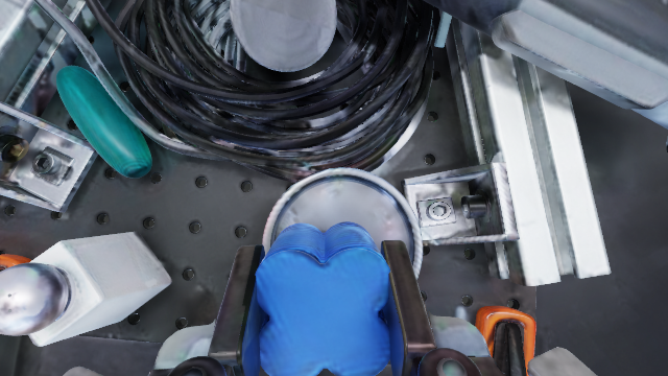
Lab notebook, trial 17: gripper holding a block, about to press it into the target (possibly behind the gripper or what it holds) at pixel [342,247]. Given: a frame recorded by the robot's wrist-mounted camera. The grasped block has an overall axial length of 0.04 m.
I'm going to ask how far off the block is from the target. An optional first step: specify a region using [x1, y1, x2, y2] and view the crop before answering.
[170, 56, 490, 376]
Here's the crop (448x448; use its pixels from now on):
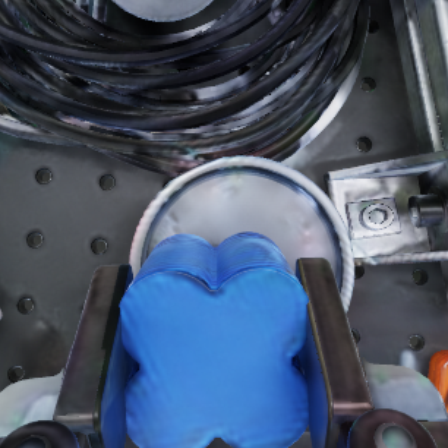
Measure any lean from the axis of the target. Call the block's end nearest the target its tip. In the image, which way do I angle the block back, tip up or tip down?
Tip down
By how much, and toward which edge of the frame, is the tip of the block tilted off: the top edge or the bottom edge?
10° toward the top edge
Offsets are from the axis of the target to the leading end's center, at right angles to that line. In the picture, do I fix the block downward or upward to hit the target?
Fix it upward in the picture.
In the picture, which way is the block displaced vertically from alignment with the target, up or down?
Down
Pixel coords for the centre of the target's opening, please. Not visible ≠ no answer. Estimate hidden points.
(242, 267)
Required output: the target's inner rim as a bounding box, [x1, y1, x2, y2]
[141, 167, 341, 371]
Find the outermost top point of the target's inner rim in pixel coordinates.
(241, 167)
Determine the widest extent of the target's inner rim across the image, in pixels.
204
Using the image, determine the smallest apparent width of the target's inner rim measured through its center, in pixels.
200
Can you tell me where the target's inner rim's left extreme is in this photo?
(140, 267)
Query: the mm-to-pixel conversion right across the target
3.5
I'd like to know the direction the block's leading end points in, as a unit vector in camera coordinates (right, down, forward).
[-0.02, -0.07, 1.00]
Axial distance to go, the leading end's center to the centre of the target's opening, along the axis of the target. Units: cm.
Can't tell exactly from nearly end-on: roughly 0.00 to 1.50 cm. A look from the side would settle it.
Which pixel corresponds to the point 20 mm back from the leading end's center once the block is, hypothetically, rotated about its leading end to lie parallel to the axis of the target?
(216, 311)
